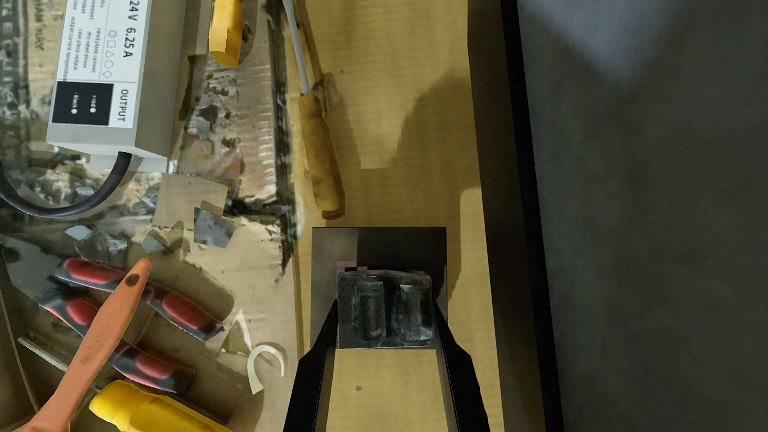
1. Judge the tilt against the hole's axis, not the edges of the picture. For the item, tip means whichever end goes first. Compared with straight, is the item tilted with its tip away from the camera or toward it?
It's tilted with its tip toward the camera.
